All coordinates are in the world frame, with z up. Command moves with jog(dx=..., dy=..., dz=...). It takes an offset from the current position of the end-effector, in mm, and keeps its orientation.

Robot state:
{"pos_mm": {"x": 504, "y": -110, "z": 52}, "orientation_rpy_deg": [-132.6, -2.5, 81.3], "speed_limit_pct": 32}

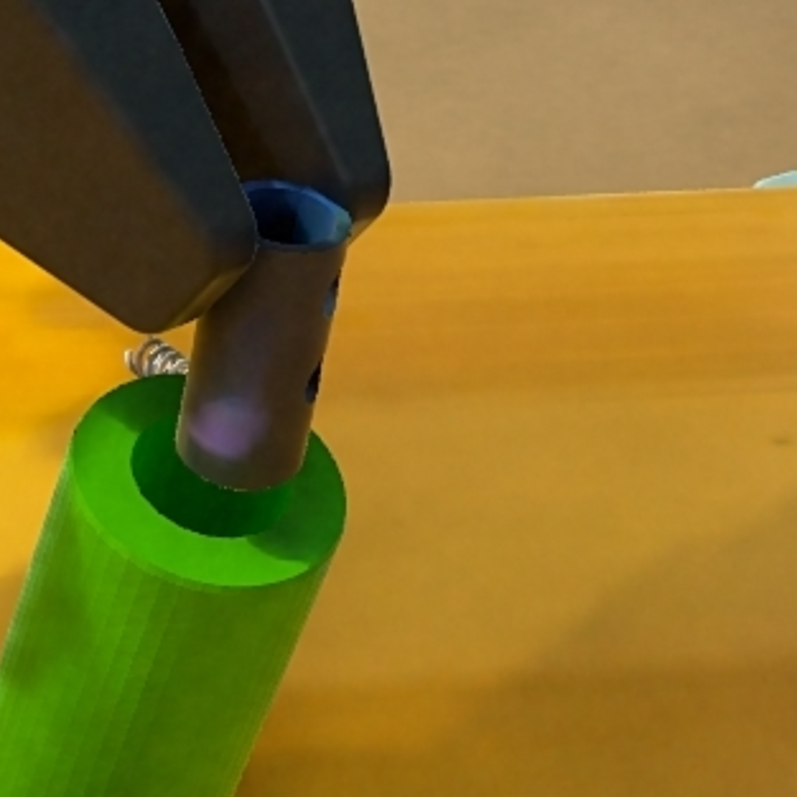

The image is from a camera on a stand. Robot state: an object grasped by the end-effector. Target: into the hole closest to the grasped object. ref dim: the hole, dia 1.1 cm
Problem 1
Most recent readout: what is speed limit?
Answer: 32%
